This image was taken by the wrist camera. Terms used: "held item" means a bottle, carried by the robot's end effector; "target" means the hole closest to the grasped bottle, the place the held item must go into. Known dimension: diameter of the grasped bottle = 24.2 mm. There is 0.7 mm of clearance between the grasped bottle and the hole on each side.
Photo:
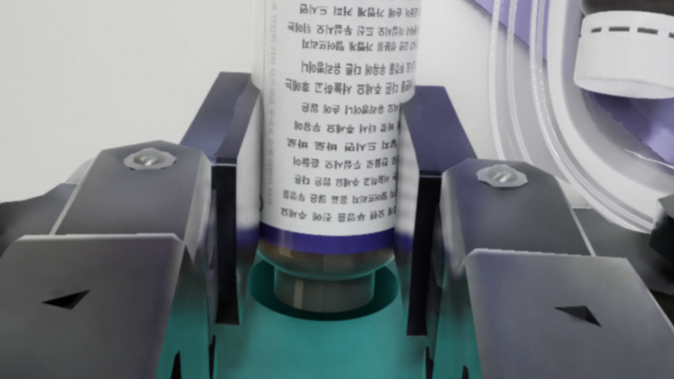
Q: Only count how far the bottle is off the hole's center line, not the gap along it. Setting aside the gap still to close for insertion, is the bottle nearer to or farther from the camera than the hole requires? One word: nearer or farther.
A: nearer
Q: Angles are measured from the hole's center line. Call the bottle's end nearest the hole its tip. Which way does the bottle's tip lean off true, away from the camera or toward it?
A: Toward
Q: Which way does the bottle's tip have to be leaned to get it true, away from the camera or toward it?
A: Away
